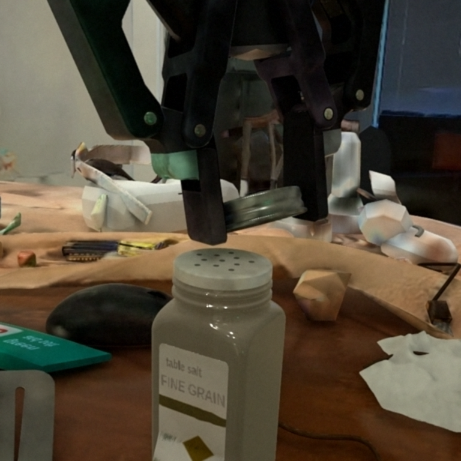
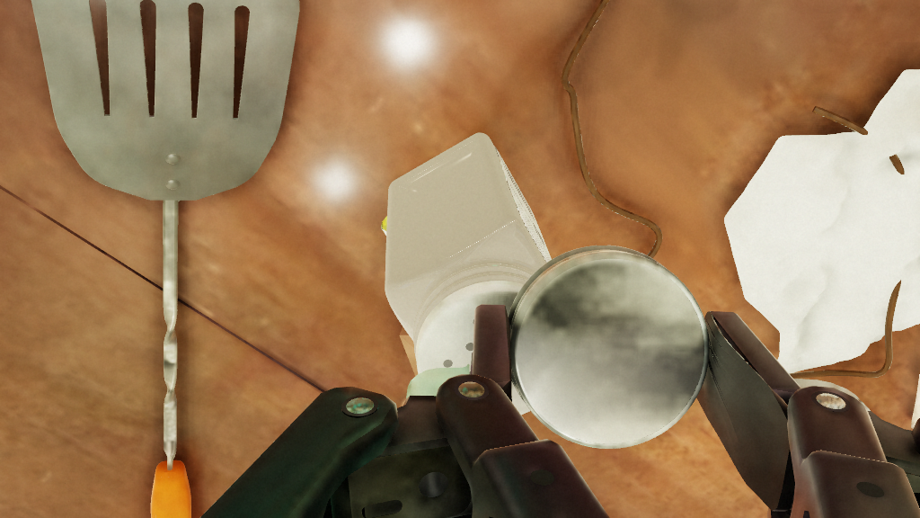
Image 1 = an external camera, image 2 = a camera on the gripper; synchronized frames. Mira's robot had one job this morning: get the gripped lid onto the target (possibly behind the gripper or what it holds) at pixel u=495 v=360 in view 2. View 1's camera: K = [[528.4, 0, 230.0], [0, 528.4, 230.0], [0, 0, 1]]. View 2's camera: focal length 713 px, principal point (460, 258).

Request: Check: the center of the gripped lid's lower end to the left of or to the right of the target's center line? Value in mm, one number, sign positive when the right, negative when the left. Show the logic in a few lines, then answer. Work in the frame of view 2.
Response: Leading end at (600, 342), target at (495, 360)
Gap along the axis ≈ 10.2 mm
Pushed straight on, it lands at (589, 319)
Its miss has a component of 102.5 px to the right
Scale that way ≈ 4.1 px/mm
Offset = 102.5 / 4.1 = 25.0 mm
Answer: 25.0

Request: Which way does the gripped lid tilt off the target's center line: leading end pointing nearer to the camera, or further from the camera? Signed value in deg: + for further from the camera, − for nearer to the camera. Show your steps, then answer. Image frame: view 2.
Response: If it were straight, the gripped lid would be seen about 37° from end-on
It's seen about 15° from end-on
Its rear end leans 37 - 15 = 22° nearer to the camera, so its leading end points further from the camera
Answer: 22

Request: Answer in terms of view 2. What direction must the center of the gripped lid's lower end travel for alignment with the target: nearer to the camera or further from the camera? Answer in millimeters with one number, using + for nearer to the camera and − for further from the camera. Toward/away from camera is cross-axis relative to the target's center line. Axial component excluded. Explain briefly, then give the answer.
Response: View 2: leading end at (600, 342), target at (495, 360)
View 1: leading end at (256, 224), target at (223, 260)
Let g be the gap along the axis, d the offset away from view 2's camera, and s the offset to the right in view 2
s ≈ 25.0 mm
In view 2 it looks 1.4 mm out along the axis: 0.58 g + 0.81 d - 0.1 s = 1.4
In view 1 it looks 16.0 mm out along the axis: 0.95 g - 0.19 d + 0.23 s = 16.0
Solving: g = 10.3 mm, d = -2.5 mm
Answer: -2.5
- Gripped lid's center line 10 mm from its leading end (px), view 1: (251, 201)
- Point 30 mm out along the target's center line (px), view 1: (226, 185)
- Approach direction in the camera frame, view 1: [-0.04, 0.97, 0.24]
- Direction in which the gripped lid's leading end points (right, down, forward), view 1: [0.25, 0.97, -0.03]
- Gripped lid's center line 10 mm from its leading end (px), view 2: (609, 351)
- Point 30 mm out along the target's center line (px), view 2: (514, 442)
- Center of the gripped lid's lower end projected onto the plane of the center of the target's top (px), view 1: (255, 247)
